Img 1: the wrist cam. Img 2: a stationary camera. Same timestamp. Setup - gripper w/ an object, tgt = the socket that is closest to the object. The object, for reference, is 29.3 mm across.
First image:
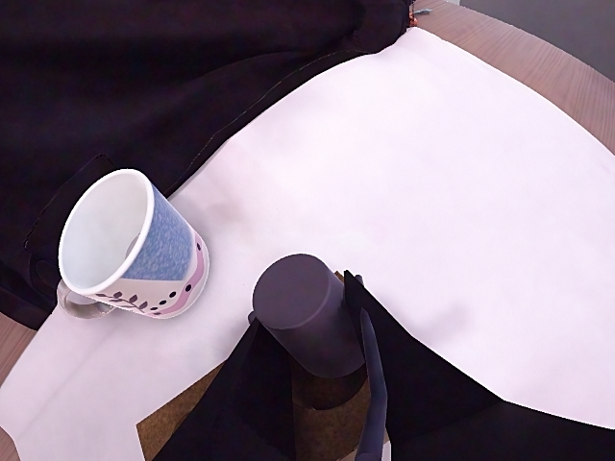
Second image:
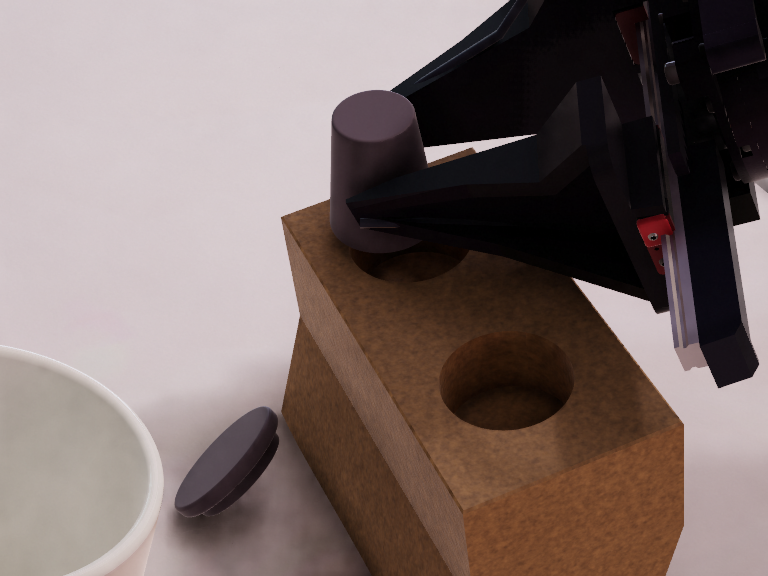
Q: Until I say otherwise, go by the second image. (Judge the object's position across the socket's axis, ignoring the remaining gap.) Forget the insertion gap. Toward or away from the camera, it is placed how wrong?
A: Too far away from the camera

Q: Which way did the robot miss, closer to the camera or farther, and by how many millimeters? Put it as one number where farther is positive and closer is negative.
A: +7 mm

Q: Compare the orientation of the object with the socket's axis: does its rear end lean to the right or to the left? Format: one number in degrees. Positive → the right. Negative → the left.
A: 1

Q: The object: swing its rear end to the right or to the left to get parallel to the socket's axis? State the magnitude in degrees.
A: 1 degree left

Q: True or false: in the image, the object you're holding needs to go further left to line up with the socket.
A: False

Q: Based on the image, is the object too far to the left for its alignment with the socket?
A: Yes

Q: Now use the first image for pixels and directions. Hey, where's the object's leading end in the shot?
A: (333, 336)

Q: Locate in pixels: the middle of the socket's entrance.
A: (322, 362)

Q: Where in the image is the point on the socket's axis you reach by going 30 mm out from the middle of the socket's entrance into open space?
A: (282, 330)

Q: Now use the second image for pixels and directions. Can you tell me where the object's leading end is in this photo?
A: (384, 215)

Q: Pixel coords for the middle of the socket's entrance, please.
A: (410, 239)

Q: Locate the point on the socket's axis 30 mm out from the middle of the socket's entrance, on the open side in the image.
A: (399, 153)

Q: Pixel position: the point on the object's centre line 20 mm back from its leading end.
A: (377, 158)

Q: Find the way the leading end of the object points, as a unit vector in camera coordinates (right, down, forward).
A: [0.08, 0.71, 0.69]

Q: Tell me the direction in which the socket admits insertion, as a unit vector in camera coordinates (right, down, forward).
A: [0.11, 0.72, 0.69]

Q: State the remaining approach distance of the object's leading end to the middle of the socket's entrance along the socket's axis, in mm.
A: 3 mm

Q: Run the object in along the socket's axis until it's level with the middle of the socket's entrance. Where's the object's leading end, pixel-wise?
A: (385, 224)

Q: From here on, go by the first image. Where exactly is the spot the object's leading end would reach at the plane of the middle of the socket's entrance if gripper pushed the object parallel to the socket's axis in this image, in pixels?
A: (336, 339)

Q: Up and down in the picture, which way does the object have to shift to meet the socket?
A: Down

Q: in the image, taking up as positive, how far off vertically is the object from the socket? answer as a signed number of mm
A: +8 mm

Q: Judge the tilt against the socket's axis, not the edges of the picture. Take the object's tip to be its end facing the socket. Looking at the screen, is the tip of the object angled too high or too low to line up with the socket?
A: Too high

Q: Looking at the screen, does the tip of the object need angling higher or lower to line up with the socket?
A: Lower
